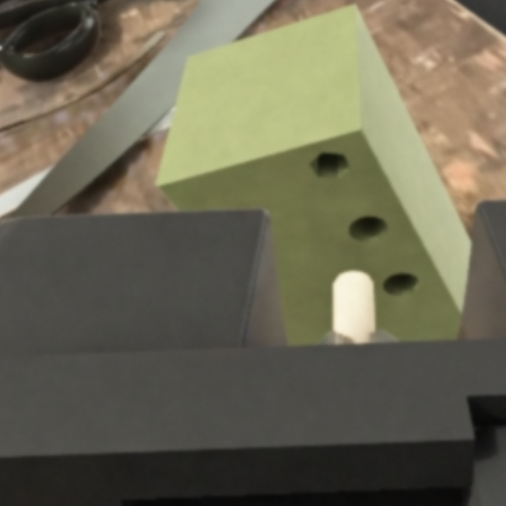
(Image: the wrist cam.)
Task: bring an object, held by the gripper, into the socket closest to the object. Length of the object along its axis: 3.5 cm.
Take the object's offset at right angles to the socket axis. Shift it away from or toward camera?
Away
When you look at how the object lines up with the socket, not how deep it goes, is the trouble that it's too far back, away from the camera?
No
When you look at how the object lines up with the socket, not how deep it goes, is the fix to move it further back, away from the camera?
Yes
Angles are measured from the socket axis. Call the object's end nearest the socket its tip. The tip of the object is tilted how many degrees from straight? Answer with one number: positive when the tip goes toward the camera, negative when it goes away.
+13°
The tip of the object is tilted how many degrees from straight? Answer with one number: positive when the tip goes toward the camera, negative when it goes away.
+13°
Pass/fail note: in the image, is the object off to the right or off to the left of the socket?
Off to the left
